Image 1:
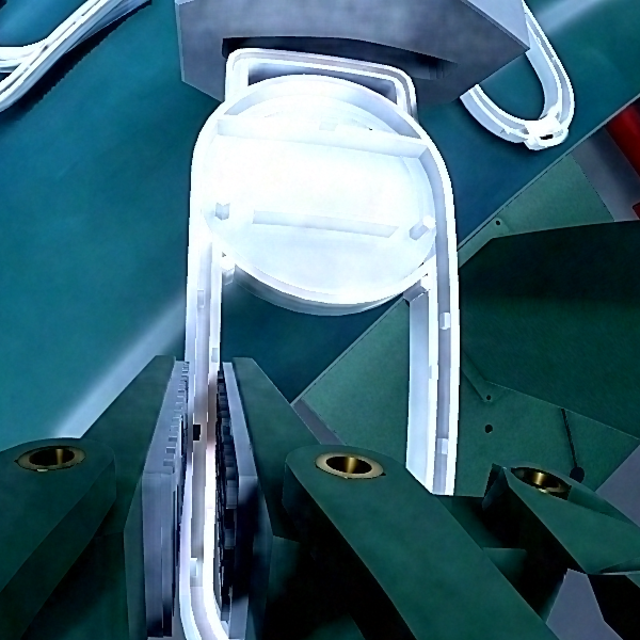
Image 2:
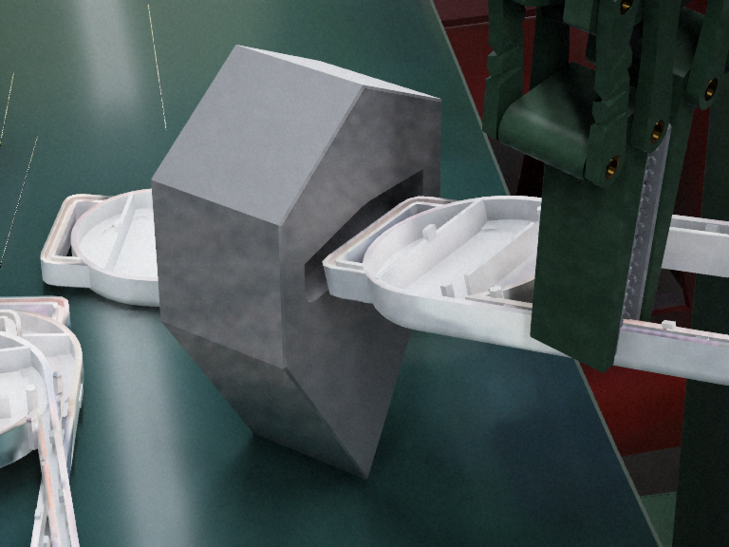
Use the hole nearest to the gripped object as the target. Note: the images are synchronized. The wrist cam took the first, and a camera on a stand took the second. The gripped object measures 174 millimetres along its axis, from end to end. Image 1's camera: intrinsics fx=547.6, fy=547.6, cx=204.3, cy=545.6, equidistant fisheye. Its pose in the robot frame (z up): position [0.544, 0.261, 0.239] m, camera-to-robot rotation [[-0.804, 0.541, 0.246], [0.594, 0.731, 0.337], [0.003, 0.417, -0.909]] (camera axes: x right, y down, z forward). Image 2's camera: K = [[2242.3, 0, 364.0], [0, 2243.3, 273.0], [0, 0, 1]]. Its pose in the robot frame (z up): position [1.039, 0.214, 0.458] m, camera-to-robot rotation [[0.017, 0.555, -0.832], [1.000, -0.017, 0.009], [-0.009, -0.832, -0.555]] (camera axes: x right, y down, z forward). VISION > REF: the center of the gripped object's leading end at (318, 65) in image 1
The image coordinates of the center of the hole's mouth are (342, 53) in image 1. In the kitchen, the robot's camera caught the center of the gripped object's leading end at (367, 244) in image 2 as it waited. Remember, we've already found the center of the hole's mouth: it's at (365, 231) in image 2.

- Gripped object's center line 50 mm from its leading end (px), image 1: (324, 222)
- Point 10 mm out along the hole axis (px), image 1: (345, 83)
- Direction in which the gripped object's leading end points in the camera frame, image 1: [0.03, -0.98, -0.19]
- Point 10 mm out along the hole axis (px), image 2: (393, 241)
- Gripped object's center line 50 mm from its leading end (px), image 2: (503, 265)
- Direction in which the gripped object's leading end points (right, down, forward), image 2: [-0.77, -0.12, 0.62]
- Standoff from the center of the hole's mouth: 6 mm
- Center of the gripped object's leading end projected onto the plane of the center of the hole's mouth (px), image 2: (352, 239)
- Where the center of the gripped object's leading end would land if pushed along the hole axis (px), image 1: (317, 49)
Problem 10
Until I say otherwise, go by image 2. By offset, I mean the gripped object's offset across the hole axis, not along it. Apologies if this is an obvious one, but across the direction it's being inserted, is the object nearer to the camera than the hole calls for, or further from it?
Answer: nearer
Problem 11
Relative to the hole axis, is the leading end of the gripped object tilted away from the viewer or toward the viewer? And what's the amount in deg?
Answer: Away, 11 degrees
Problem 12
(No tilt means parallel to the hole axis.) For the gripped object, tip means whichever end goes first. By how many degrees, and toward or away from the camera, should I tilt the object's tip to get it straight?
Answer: 11 degrees, toward the camera.
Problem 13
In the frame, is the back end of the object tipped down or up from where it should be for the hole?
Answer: up
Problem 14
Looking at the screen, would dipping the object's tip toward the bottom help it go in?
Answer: No
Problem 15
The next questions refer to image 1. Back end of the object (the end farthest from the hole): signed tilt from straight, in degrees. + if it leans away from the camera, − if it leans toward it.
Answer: -14°
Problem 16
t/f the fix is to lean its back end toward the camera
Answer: false
